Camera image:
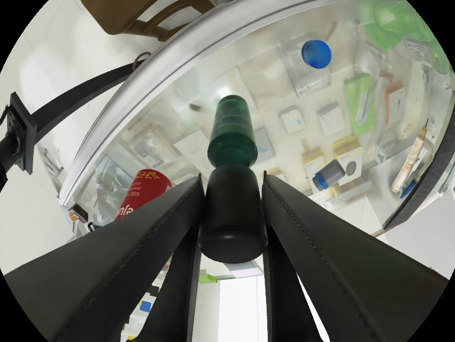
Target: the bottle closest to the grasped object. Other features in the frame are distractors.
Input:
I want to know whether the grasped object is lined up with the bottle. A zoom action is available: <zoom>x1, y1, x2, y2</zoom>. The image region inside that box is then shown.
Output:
<zoom>140, 100, 330, 290</zoom>
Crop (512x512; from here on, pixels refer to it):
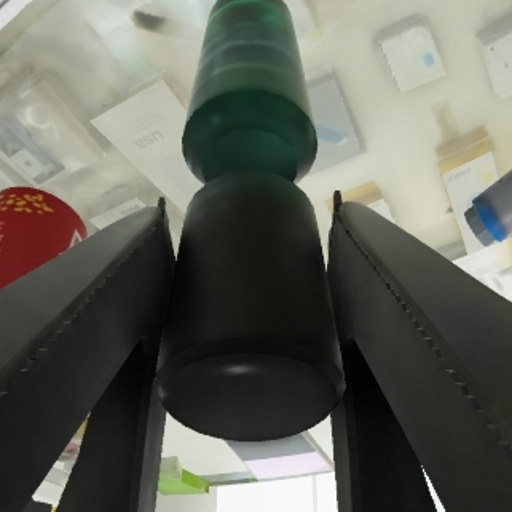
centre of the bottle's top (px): (249, 169)
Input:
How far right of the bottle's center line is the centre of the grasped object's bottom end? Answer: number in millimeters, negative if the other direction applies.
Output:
0.2
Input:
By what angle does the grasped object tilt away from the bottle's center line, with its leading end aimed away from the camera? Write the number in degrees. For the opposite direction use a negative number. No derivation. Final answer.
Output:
9
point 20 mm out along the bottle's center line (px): (249, 246)
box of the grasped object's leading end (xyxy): [183, 170, 316, 275]
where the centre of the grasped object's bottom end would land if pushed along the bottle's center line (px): (250, 149)
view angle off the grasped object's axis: 38°
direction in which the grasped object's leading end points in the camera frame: [0.03, -0.55, 0.84]
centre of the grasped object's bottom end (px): (250, 227)
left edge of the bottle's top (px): (198, 169)
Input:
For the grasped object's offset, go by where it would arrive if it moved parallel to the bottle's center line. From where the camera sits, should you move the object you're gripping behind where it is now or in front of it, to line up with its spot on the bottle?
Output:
Behind
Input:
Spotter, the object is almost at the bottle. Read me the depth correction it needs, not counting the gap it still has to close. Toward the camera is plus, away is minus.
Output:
-4.9 mm
